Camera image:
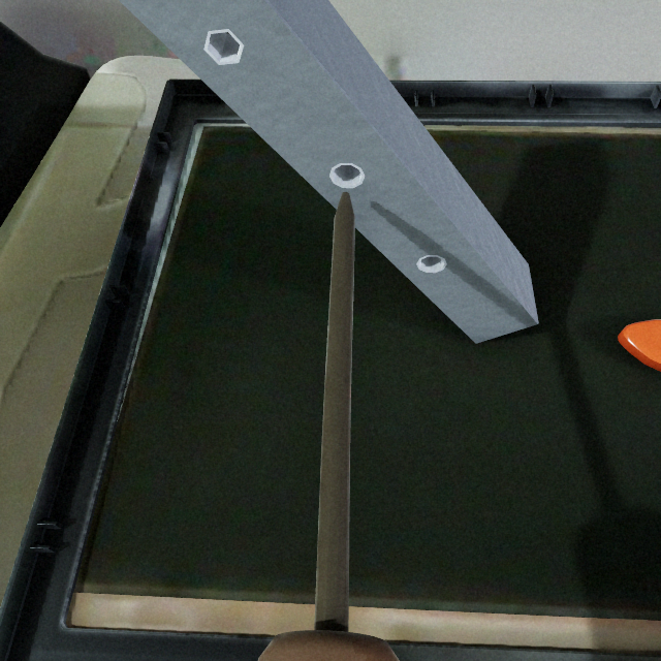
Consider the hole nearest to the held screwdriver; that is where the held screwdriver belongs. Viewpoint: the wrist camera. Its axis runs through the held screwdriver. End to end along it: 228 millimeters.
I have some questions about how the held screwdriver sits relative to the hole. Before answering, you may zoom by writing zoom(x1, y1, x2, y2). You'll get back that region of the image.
zoom(220, 130, 380, 290)
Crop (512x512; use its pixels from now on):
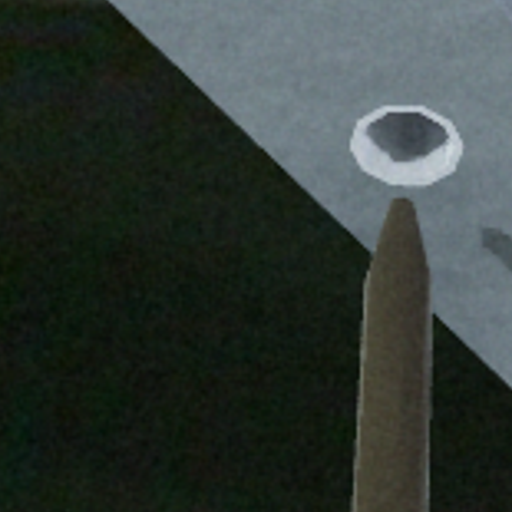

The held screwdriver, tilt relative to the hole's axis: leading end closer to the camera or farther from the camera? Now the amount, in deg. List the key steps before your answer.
If it were straight, the held screwdriver would be seen about 44° from end-on
It's seen about 40° from end-on
Its tail end leans 44 - 40 = 4° closer to the camera, so its leading end points farther from the camera
So: farther, 4 deg

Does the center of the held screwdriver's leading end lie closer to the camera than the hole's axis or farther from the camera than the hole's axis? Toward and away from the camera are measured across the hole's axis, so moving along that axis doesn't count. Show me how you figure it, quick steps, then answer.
Leading end at (401, 208), hole at (406, 146)
Gap along the axis ≈ 4.8 mm
Pushed straight in, it lands at (403, 168)
Its miss has a component of 21.9 px farther from the camera
Scale that way ≈ 8.97 px/mm
Offset = 21.9 / 8.97 = 2.4 mm
So: farther
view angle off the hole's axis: 43 deg
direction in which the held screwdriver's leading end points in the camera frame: [0.04, -0.80, 0.60]
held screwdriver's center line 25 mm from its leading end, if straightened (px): (390, 442)
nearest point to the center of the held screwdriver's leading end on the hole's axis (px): (404, 186)
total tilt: 5 deg
